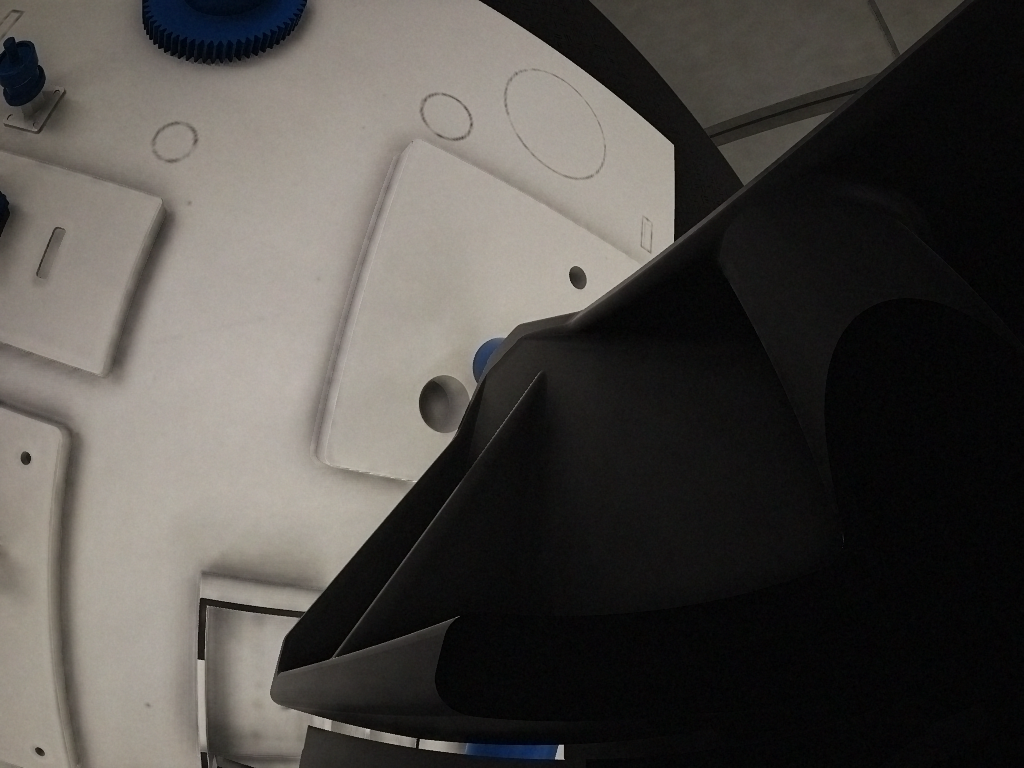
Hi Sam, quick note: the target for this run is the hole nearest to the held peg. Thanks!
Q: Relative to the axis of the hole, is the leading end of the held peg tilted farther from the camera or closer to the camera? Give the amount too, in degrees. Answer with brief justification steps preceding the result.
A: If it were straight, the held peg would be seen about 35° from end-on
It's seen about 19° from end-on
Its rear end leans 35 - 19 = 16° closer to the camera, so its leading end points farther from the camera
Answer: Farther, 16 degrees
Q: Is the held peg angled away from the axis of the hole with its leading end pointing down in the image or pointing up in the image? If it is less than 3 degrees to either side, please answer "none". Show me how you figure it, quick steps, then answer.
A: Leading end at [500, 366]
10 mm back along its center line: [512, 369]
If it were straight, that would be at [522, 362]
The difference has a component of 5.8 px down in the image
At about 3.93 px/mm, that's 5.8 / 3.93 = 1.5 mm
Its rear end leans asin(1.5 / 10) = 9° that way, so its leading end points up in the image
Answer: Up
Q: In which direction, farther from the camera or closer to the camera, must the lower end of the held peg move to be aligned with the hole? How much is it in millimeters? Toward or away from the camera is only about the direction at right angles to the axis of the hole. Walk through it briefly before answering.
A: Leading end at [500, 366], hole at [445, 403]
Gap along the axis ≈ 16.8 mm
Pushed straight in, it lands at [469, 372]
Its miss has a component of 27.9 px farther from the camera
Scale that way ≈ 2.93 px/mm
Offset = 27.9 / 2.93 = 9.5 mm
Answer: Closer, 9.5 mm
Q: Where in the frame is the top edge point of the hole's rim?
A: [441, 375]
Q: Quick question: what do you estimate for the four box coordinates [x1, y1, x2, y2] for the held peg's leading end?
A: [472, 337, 527, 395]
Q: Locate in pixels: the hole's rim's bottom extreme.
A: [449, 432]
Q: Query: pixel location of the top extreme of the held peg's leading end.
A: [497, 337]
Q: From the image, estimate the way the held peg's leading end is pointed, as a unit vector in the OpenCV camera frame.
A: [-0.34, -0.11, 0.93]
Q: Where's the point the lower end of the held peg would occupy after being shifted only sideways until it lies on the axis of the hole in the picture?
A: [474, 401]
